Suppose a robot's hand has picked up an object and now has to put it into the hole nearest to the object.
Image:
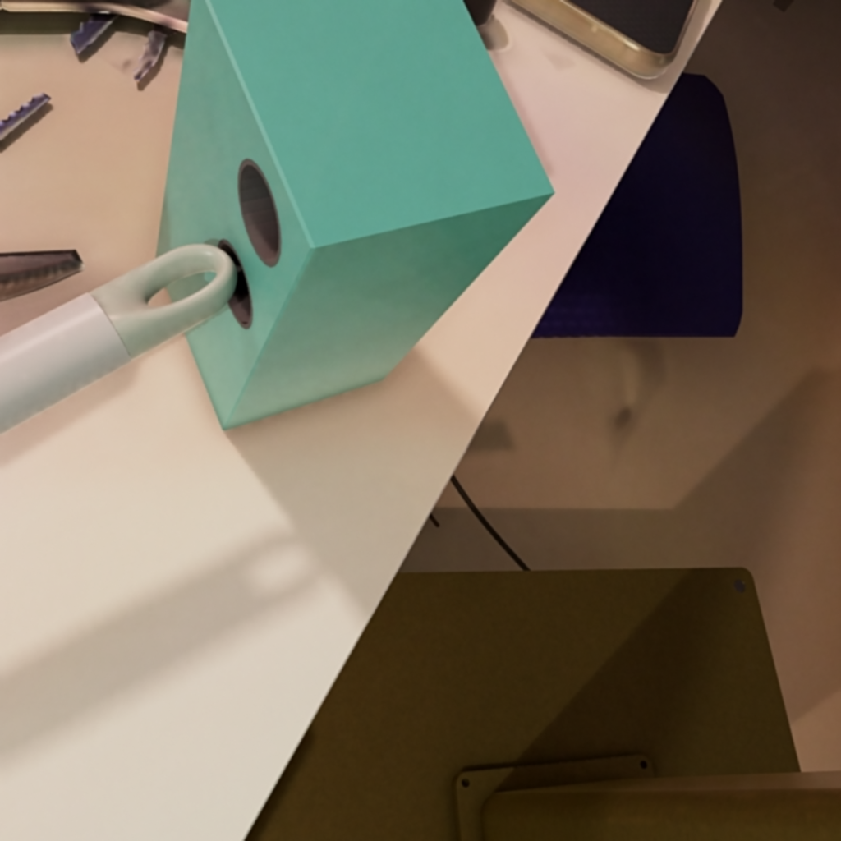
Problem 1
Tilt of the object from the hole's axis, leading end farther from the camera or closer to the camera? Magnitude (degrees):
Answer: Closer, 1°
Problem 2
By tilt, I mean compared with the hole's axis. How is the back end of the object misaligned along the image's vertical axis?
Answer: Tilted down
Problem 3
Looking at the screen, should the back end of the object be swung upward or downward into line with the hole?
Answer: upward
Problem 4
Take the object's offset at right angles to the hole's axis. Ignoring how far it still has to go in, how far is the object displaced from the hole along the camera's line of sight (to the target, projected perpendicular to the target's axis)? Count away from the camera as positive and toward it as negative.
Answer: -5.0 mm
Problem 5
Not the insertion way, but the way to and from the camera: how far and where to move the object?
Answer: 5.0 mm farther from the camera
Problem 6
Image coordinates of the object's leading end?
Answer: (232, 261)
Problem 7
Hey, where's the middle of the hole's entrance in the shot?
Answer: (234, 284)
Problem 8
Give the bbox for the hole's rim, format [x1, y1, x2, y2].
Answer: [219, 243, 250, 324]
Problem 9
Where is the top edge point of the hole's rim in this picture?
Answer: (223, 244)
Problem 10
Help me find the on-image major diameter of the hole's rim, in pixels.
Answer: 83 px
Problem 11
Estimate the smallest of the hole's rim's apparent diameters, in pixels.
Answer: 23 px
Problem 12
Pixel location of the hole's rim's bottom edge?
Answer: (245, 324)
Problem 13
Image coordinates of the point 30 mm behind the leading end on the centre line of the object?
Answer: (80, 342)
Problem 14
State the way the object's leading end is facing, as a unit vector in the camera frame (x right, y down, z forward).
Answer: [0.77, -0.52, 0.35]
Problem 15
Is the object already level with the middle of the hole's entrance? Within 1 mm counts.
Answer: Yes
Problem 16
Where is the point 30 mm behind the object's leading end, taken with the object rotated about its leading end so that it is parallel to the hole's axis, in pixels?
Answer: (61, 300)
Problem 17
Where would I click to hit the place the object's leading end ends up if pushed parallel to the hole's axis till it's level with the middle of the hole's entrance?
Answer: (236, 260)
